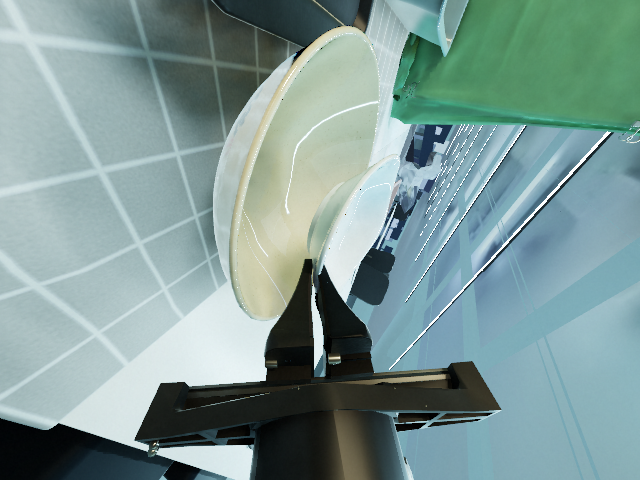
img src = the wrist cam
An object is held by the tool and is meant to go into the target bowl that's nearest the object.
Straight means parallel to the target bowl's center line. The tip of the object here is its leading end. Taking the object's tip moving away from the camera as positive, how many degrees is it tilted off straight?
7°
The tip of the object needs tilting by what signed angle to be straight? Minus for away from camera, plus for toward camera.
+7°
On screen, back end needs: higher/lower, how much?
Higher, 3°
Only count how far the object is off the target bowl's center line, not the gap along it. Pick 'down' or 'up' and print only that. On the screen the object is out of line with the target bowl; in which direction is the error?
down
